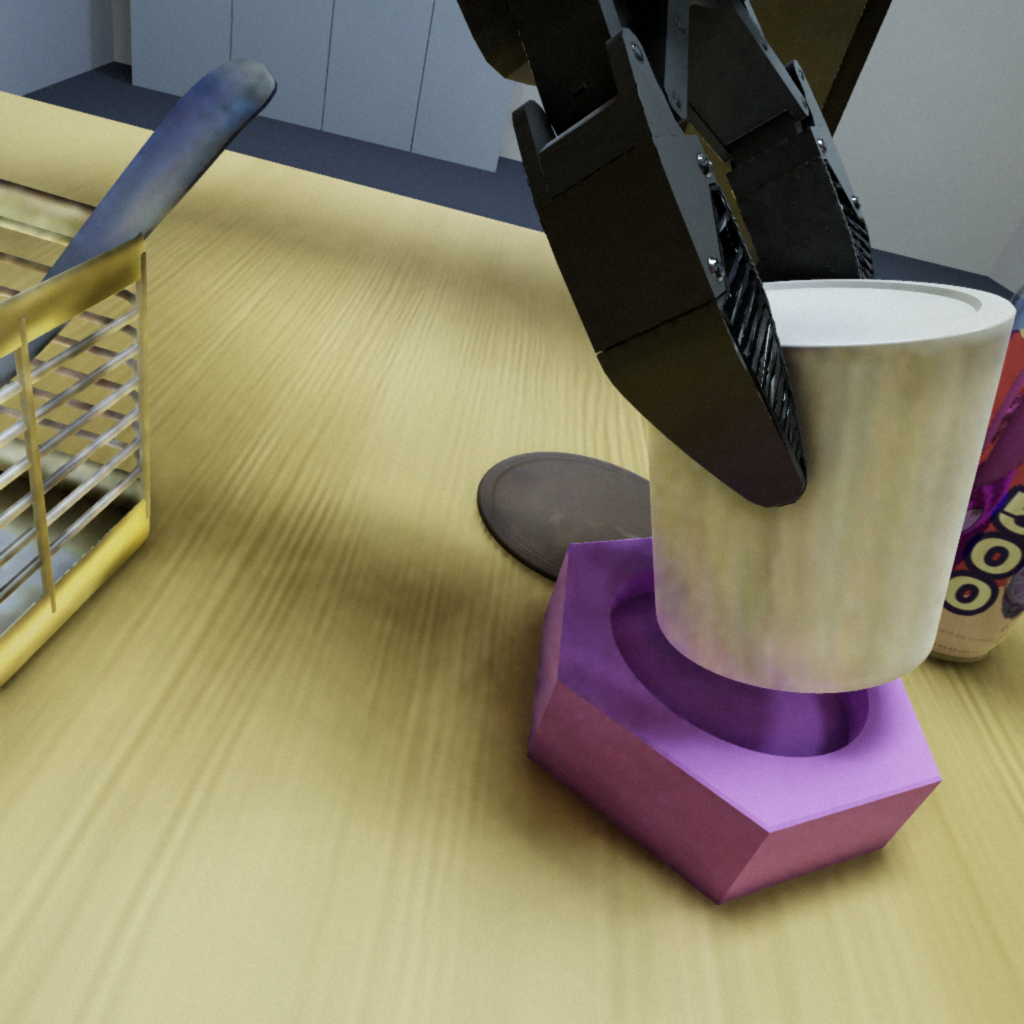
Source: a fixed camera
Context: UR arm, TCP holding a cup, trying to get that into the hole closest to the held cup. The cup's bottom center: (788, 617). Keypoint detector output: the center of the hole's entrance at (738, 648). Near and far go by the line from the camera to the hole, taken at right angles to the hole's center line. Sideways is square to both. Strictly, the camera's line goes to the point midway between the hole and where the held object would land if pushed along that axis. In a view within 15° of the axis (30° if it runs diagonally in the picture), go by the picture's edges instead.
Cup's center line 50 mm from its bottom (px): (799, 460)
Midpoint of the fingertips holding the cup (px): (848, 488)
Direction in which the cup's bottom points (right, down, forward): [0.08, 0.91, 0.40]
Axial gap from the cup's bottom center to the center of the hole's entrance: 13.3 mm
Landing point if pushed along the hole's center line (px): (770, 649)
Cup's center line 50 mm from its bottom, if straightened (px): (870, 480)

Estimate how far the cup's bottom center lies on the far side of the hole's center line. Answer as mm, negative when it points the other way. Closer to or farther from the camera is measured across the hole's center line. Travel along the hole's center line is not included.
+8.2
